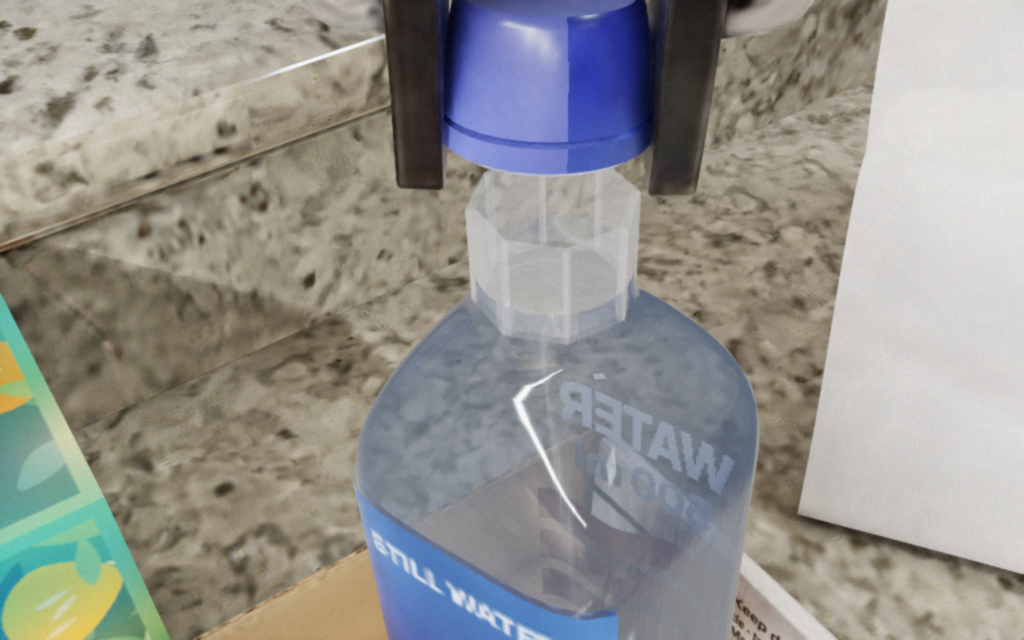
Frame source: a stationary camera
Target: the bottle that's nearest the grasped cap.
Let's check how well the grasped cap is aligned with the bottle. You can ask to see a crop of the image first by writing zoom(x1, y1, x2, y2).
zoom(350, 0, 810, 460)
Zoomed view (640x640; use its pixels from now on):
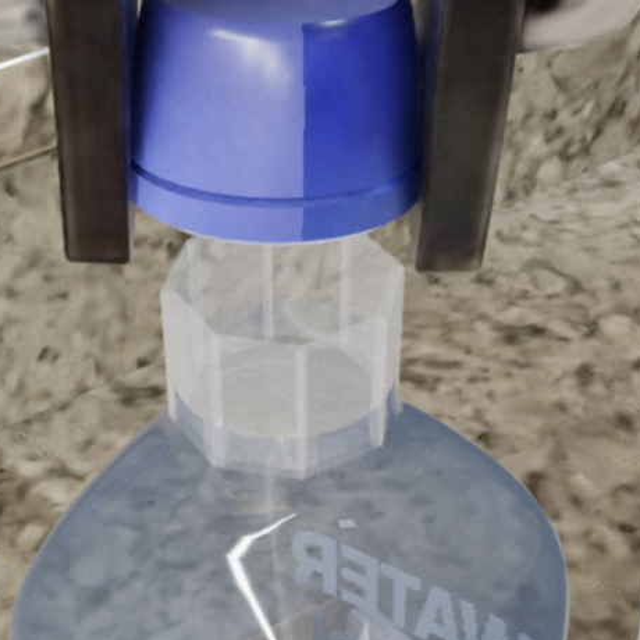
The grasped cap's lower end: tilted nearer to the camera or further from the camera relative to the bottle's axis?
nearer
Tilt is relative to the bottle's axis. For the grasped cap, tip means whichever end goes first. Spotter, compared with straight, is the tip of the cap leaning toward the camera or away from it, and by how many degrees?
Toward the camera, 10°
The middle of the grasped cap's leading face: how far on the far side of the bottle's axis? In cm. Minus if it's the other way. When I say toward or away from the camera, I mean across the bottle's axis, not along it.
0.74
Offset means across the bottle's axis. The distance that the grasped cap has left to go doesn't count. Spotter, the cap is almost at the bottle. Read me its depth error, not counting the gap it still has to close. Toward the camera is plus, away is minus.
-7.4 mm
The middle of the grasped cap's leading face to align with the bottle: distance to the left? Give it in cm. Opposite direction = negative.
-0.11
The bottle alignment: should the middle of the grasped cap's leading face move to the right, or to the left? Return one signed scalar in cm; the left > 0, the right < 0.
-0.11
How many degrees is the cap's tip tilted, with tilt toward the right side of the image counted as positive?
-2°
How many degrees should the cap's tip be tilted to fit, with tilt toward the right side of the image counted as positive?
2°
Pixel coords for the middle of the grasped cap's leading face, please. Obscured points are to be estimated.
(272, 190)
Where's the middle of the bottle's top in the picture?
(283, 279)
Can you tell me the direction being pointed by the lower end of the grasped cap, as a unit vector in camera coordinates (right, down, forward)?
[0.00, 0.85, 0.52]
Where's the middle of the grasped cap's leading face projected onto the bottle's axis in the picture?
(283, 227)
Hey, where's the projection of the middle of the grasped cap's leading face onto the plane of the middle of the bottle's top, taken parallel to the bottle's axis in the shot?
(273, 241)
